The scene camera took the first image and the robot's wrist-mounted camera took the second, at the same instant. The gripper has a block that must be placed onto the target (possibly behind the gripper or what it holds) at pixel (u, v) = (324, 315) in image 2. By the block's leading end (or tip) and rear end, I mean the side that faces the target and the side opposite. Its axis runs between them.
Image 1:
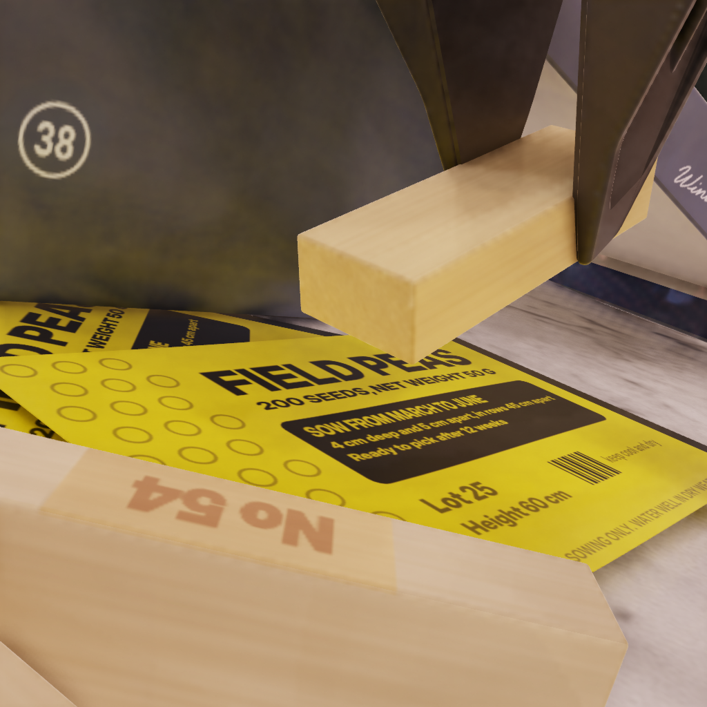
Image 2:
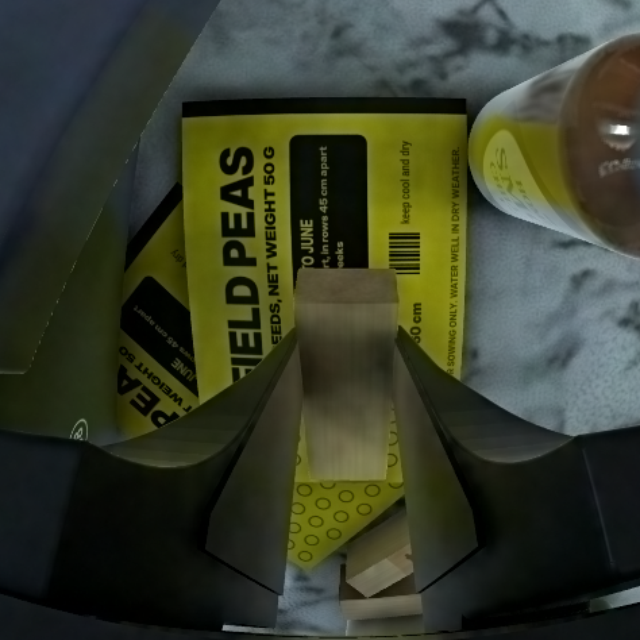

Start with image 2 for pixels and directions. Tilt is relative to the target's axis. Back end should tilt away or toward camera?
toward
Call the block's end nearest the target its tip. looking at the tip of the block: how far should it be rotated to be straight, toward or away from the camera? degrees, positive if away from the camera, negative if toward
+22°
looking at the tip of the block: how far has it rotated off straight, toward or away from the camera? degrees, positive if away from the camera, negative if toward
-22°
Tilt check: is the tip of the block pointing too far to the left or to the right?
left
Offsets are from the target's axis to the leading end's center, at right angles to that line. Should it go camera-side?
Yes.
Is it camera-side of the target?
No.
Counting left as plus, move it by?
10 mm
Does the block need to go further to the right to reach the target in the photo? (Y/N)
N
